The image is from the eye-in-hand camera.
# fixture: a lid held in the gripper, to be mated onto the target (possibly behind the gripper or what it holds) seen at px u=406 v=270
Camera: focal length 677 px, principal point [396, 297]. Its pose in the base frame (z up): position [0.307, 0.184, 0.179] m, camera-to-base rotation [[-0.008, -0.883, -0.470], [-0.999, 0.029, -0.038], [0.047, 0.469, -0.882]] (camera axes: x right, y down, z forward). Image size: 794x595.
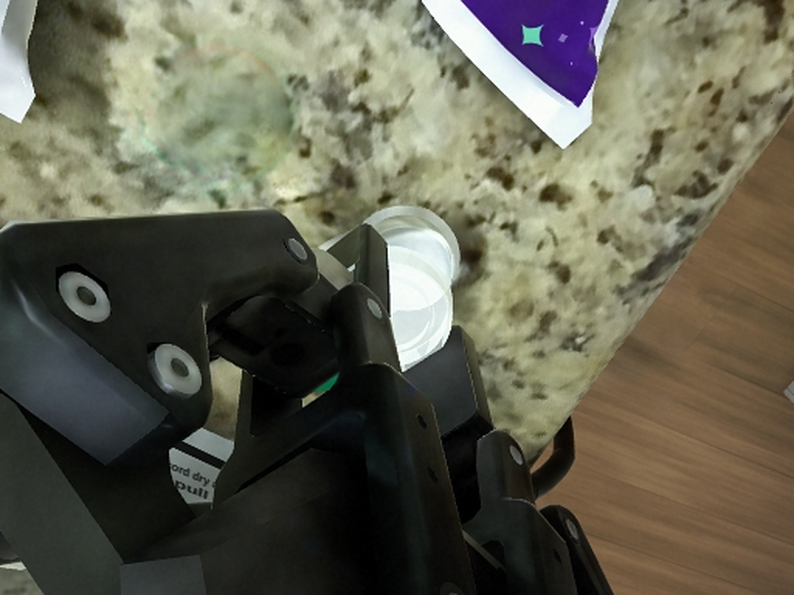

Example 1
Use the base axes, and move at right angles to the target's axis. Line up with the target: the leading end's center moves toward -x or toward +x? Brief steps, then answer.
Move to the right ≈ 5.8 mm, along [0.09, -1.00, 0.00]
Move away from the viewer ≈ 2.2 mm, along [-1.00, -0.09, 0.00]
x: 5.8 × 0.09 + 2.2 × -1.0 = -1.7 mm
Answer: -x
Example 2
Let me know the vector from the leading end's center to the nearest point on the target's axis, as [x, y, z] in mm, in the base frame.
[-1.6, -6.0, 0.0]
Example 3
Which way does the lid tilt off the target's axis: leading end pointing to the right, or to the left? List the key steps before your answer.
Leading end at [387, 303]
10 mm back along its center line: [386, 326]
If it were straight, that would be at [388, 324]
The difference has a component of 3.1 px to the left
At about 4.28 px/mm, that's 3.1 / 4.28 = 0.7 mm
Its tail end leans asin(0.7 / 10) = 4° that way, so its leading end points to the right
Answer: Right
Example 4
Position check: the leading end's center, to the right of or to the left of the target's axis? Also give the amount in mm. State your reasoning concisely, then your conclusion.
Leading end at [387, 303], target at [406, 270]
Gap along the axis ≈ 22.3 mm
Pushed straight on, it lands at [384, 265]
Its miss has a component of 21.1 px to the left
Scale that way ≈ 3.62 px/mm
Offset = 21.1 / 3.62 = 5.8 mm
Answer: 5.8 mm left
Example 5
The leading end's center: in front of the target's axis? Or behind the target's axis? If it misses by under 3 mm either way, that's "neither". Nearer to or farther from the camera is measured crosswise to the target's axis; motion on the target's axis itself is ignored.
neither
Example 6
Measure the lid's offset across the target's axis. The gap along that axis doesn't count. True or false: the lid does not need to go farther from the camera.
False
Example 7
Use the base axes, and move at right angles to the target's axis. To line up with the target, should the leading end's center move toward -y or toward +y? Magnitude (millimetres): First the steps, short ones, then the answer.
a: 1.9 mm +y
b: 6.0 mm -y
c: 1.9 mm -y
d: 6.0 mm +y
Move to the right ≈ 5.8 mm, along [0.09, -1.00, 0.00]
Move away from the viewer ≈ 2.2 mm, along [-1.00, -0.09, 0.00]
y: 5.8 × -1.0 + 2.2 × -0.09 = -6.0 mm
Answer: b
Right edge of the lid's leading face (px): [452, 299]
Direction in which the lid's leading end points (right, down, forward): [0.02, -0.51, 0.86]
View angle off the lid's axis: 31 deg
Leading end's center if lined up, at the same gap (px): [411, 309]
